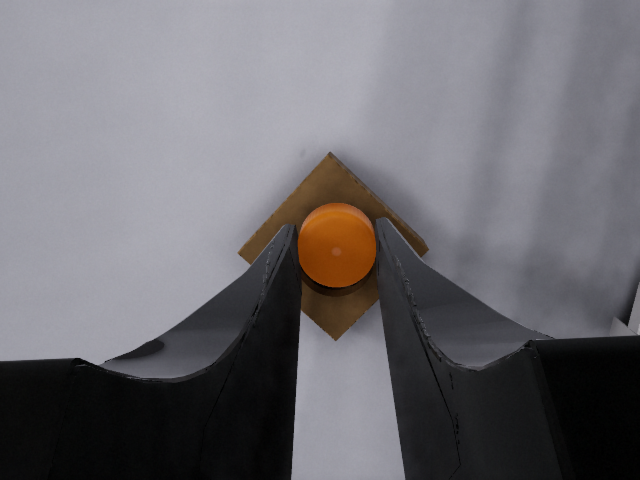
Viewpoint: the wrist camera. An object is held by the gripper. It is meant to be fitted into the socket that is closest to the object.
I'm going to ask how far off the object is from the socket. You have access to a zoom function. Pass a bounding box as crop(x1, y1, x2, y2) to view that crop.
crop(250, 140, 460, 350)
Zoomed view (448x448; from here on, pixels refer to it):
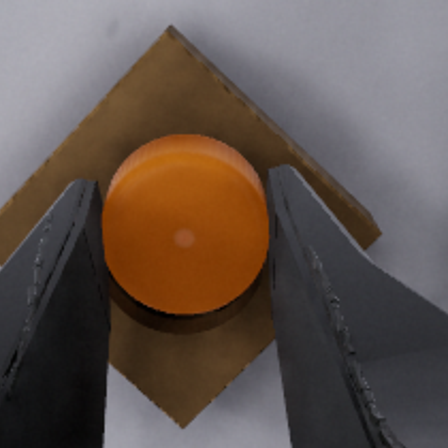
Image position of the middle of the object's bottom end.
(185, 212)
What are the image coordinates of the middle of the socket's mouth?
(181, 253)
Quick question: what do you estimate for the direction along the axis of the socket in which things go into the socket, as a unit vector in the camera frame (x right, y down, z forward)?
[0.05, -0.22, 0.98]
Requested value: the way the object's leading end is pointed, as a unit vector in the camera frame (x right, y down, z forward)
[0.05, -0.28, 0.96]
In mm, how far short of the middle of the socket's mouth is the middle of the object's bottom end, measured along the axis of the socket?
Hard to tell from nearly end-on: about 2 to 19 mm. A look from the side would help.
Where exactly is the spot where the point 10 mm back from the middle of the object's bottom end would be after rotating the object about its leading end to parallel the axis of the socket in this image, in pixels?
(184, 230)
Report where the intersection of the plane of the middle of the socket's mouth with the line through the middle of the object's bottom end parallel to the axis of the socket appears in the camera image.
(186, 205)
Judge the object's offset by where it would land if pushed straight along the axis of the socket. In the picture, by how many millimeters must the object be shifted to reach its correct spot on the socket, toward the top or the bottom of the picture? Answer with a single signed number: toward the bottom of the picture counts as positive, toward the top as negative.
+7 mm
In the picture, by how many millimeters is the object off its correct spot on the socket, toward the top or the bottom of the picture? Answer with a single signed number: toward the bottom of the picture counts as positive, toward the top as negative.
-7 mm
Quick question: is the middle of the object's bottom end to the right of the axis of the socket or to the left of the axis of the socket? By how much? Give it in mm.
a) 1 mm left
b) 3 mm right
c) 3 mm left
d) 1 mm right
d
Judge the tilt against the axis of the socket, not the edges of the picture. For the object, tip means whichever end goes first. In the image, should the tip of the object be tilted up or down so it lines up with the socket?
down
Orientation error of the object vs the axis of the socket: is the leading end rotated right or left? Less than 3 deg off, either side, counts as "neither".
neither
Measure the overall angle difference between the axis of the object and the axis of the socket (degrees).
4 deg
